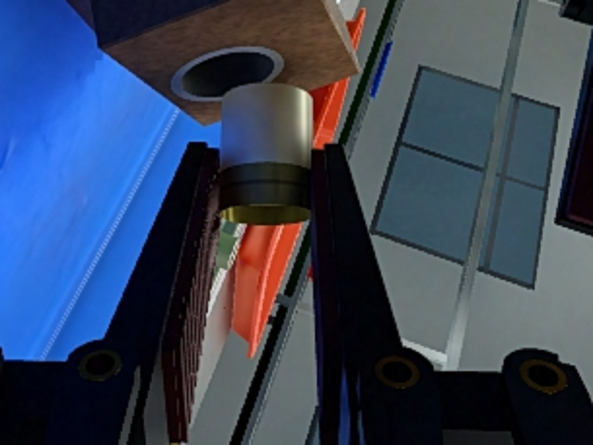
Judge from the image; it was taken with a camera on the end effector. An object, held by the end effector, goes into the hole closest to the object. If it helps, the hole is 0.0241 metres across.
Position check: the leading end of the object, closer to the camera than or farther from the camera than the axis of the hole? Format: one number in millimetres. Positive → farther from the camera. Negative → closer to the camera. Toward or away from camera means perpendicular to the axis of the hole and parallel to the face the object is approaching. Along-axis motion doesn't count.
+6.0

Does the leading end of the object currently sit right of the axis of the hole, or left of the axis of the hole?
Right

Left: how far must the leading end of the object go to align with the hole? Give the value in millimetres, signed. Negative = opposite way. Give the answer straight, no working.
+8.2

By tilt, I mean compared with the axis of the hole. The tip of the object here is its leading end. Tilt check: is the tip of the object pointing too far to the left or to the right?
right

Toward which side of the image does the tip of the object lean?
Right
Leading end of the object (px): [267, 100]
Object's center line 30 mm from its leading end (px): [267, 215]
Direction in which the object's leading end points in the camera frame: [0.01, -0.94, 0.35]
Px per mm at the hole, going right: 4.0
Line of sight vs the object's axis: 68°
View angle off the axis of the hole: 65°
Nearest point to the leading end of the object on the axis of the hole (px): [233, 98]
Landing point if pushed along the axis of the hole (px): [261, 77]
